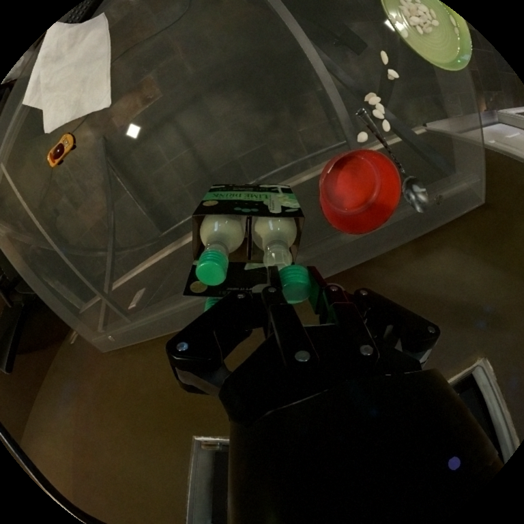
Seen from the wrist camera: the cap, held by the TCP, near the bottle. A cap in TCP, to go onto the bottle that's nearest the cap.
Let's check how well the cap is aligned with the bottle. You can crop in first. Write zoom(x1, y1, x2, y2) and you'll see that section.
zoom(240, 220, 340, 320)
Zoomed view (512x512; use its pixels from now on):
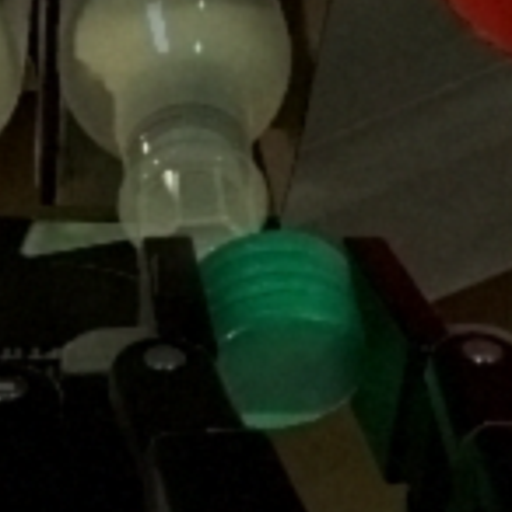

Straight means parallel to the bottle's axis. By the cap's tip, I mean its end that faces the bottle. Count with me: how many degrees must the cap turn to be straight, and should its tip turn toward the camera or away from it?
6.0 degrees, away from the camera.

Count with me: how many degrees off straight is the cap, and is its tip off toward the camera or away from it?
6.0 degrees, toward the camera.

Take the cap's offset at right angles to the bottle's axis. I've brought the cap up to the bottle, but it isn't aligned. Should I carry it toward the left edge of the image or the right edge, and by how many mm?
The left edge, 9.5 mm

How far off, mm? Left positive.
-9.5 mm
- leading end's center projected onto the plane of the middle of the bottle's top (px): [260, 254]
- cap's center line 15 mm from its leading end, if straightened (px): [280, 357]

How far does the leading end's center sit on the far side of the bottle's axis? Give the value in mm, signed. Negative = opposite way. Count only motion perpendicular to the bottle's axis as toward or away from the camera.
-0.5
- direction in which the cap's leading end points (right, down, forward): [-0.02, -0.67, 0.74]
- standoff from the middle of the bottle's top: 8.5 mm
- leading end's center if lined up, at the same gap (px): [205, 301]
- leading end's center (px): [267, 288]
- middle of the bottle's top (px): [200, 266]
